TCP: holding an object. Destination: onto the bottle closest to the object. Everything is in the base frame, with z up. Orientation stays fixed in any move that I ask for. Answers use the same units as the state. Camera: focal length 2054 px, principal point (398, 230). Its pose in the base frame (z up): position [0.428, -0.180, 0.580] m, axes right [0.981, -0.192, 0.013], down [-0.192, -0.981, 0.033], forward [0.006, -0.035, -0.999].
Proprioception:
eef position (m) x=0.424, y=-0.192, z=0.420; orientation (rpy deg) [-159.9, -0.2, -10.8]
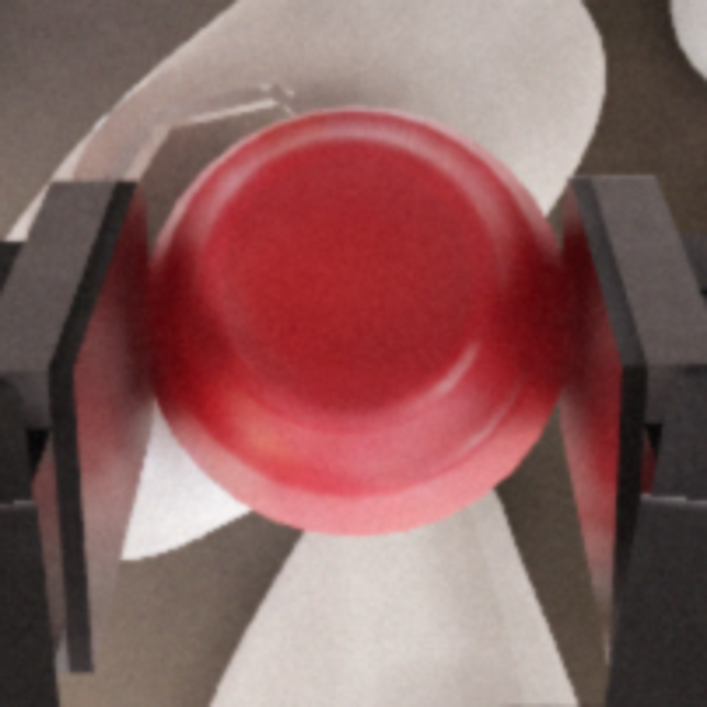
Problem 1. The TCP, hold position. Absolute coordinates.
x=0.424, y=-0.192, z=0.420
